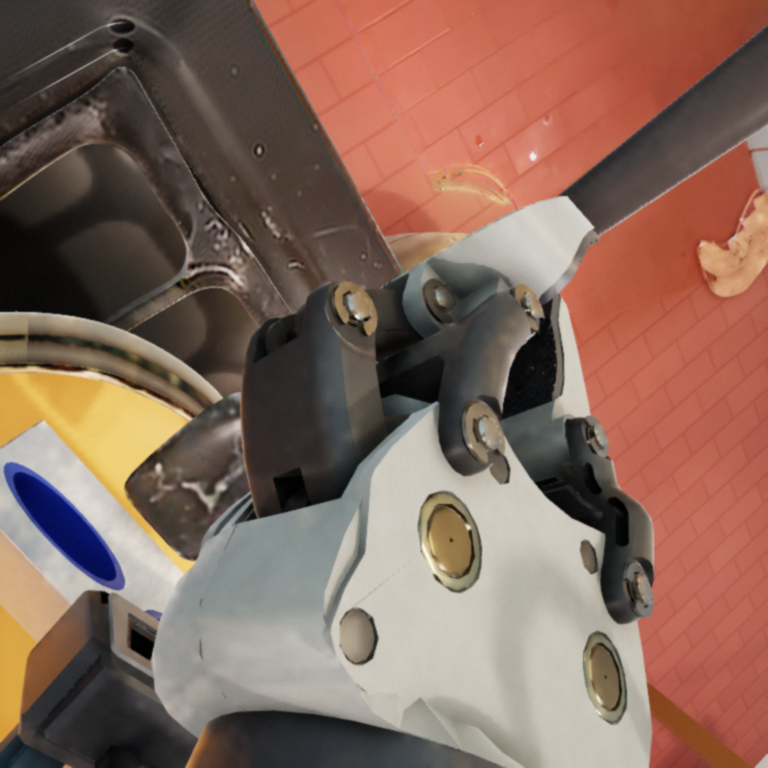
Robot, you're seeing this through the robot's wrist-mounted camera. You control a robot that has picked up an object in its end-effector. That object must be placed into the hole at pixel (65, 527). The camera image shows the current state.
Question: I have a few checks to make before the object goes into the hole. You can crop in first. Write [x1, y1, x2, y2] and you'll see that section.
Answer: [0, 350, 390, 740]
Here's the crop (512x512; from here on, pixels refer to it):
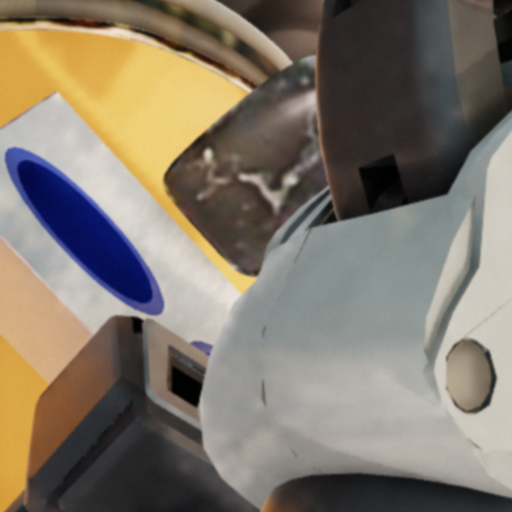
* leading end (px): (200, 233)
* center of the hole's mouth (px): (86, 232)
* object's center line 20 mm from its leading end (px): (254, 194)
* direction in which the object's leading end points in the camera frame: [-0.77, 0.55, 0.33]
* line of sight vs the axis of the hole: 21 degrees
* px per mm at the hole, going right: 4.5
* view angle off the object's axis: 49 degrees
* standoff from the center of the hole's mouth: 4.7 mm
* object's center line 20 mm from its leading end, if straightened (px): (234, 213)
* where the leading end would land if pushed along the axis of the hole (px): (193, 238)
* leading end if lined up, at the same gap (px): (92, 227)
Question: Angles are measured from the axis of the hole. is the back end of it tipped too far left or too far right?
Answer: right
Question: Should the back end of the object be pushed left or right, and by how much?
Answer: Left, 14°
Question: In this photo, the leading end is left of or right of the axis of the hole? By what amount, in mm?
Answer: right, 25.3 mm
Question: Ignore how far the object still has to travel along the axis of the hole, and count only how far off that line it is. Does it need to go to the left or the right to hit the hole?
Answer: left
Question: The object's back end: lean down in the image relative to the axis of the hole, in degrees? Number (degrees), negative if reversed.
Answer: -19
